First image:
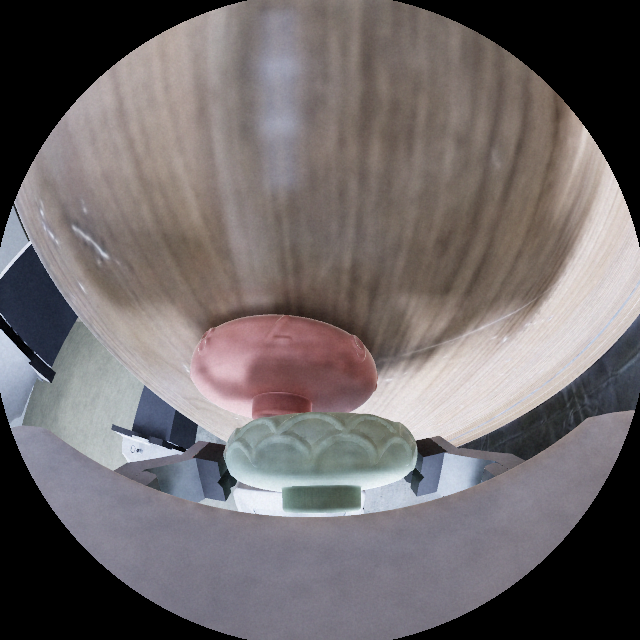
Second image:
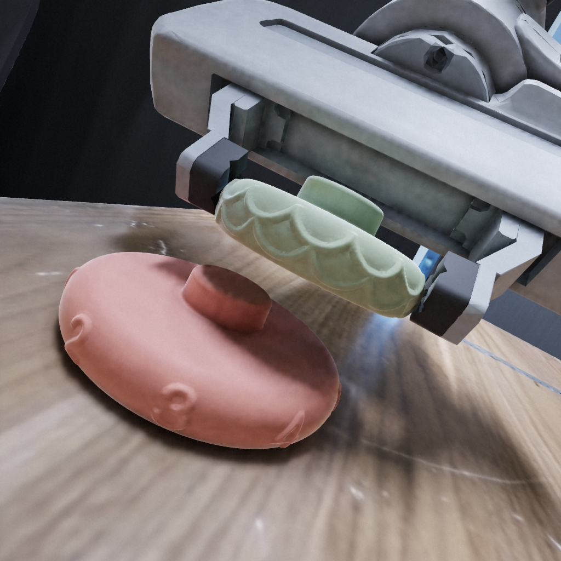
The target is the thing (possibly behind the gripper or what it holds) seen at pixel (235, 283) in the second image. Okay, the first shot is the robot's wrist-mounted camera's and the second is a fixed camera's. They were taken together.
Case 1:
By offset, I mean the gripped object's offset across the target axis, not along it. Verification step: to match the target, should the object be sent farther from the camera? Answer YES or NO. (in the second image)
NO

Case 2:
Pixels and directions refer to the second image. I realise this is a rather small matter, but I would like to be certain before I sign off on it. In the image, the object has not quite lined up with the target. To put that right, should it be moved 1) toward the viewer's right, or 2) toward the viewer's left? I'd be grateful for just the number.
2

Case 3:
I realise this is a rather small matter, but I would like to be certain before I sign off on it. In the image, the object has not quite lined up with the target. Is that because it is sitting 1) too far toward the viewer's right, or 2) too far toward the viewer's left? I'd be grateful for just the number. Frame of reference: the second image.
1

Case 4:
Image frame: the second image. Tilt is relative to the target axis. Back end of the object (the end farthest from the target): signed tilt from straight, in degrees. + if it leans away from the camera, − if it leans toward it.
8°
